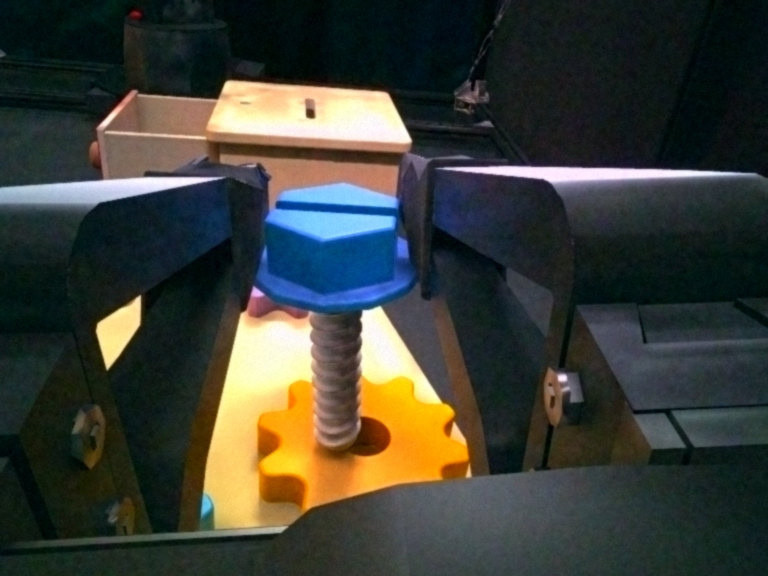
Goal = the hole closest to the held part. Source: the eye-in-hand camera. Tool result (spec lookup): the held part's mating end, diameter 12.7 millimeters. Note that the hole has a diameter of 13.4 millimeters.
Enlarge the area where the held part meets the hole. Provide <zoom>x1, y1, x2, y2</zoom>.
<zoom>160, 270, 430, 540</zoom>
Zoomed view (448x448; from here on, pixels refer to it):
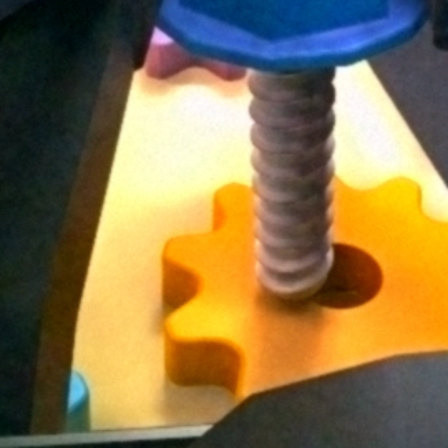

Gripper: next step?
Swing the held part's upper end 4° right, pivoting on its lower end. Move the held part 0.6 cm right and 0.4 cm to the far side. Then guide it straight in.
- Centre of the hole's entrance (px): (337, 274)
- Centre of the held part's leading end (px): (293, 272)
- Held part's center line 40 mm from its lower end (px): (290, 37)
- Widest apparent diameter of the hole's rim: 89 px
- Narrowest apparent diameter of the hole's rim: 64 px
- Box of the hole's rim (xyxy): [292, 243, 382, 308]
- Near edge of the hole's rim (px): (335, 308)
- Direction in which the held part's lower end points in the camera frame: [-0.03, 0.86, 0.51]
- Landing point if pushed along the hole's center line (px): (292, 288)
